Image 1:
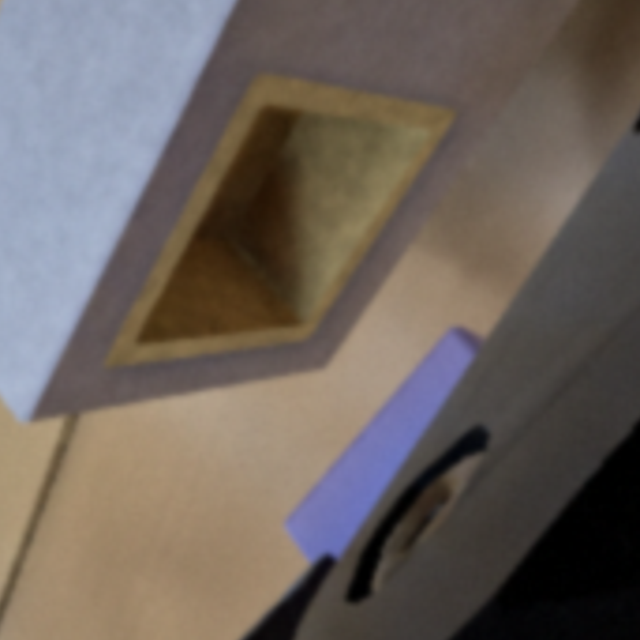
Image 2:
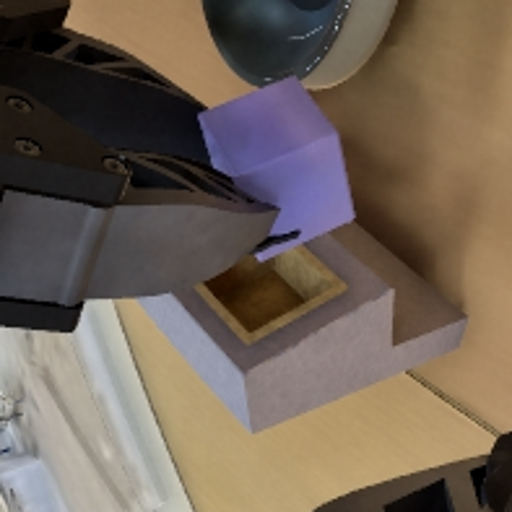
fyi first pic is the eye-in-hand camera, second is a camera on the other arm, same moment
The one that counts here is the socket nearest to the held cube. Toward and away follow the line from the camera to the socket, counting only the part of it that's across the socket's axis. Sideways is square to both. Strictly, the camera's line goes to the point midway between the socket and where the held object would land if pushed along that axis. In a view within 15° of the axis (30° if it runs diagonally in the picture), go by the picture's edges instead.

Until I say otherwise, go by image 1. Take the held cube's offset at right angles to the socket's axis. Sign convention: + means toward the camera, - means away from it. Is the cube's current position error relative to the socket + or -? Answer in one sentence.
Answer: The error is -.
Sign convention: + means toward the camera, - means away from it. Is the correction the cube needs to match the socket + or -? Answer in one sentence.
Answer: The correction is +.
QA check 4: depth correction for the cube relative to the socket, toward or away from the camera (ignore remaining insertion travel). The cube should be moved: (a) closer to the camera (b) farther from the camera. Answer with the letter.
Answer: a
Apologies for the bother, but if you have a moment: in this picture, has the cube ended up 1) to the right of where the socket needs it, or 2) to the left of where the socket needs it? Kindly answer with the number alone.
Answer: 2
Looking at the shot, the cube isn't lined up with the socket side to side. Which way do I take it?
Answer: Right
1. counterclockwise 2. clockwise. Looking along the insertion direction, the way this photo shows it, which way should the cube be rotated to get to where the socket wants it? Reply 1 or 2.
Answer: 1
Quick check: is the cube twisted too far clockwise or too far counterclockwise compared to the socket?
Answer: clockwise
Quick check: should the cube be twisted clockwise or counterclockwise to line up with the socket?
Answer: counterclockwise
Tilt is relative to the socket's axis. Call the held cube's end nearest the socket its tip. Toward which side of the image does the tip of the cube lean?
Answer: Right
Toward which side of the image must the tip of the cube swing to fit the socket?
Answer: Left
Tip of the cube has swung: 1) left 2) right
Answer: 2
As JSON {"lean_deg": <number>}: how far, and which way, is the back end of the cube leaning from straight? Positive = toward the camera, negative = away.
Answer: {"lean_deg": 10.6}
